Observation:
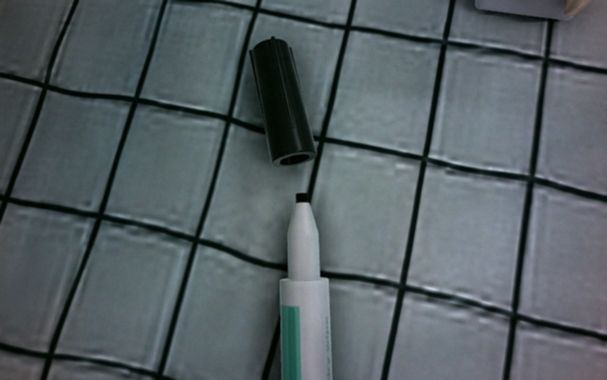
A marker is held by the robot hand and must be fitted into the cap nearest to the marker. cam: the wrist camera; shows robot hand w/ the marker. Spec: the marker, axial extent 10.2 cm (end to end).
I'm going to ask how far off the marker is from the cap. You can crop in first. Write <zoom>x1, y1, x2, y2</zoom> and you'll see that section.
<zoom>190, 110, 370, 290</zoom>
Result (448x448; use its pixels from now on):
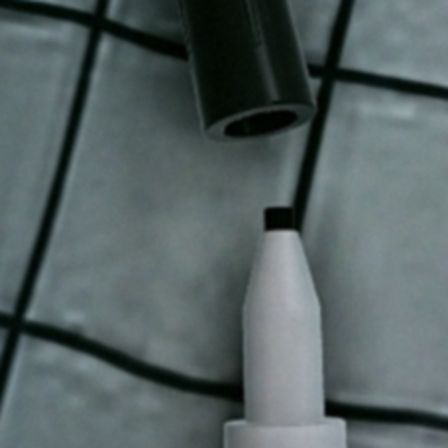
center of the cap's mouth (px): (260, 124)
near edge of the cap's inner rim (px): (258, 113)
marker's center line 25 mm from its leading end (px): (284, 403)

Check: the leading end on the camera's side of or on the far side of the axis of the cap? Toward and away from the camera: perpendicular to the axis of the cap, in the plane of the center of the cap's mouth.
camera's side
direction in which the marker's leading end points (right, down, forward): [-0.03, -0.99, 0.16]
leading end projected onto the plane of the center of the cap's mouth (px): (259, 120)

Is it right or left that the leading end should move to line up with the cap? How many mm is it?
0 mm
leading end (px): (278, 208)

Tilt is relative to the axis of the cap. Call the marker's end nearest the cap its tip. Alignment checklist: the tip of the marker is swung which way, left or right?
right

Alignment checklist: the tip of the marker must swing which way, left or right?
left
